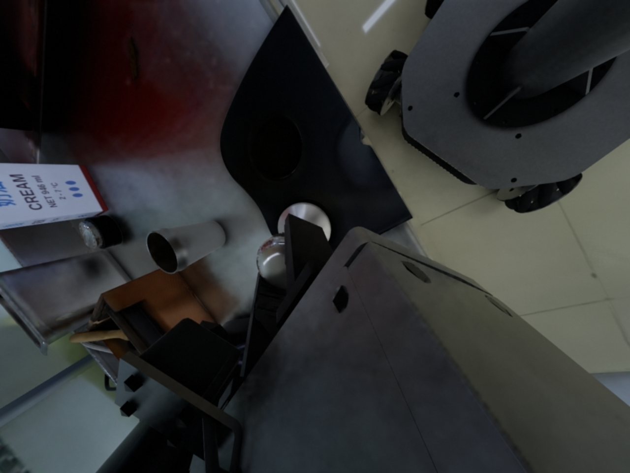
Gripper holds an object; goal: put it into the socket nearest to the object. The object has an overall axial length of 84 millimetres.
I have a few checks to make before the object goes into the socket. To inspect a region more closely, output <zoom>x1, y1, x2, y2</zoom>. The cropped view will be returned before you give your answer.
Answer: <zoom>210, 140, 370, 300</zoom>
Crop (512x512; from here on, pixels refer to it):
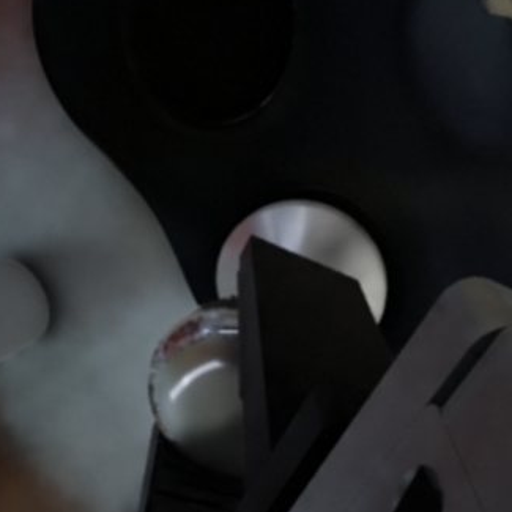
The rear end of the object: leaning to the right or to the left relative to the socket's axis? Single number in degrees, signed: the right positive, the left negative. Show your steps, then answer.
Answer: Leading end at [302, 283]
50 mm back along its center line: [266, 345]
If it were straight, that would be at [224, 335]
The difference has a component of 39.4 px to the right
At about 3.29 px/mm, that's 39.4 / 3.29 = 12.0 mm
Its rear end leans asin(12.0 / 50) = 14° that way, so its leading end points to the left
Final answer: 14
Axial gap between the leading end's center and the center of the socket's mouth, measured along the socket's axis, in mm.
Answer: 9.0 mm
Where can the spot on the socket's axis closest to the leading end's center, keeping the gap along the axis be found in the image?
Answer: [302, 284]
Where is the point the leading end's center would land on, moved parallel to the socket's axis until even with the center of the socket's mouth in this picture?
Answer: [313, 276]
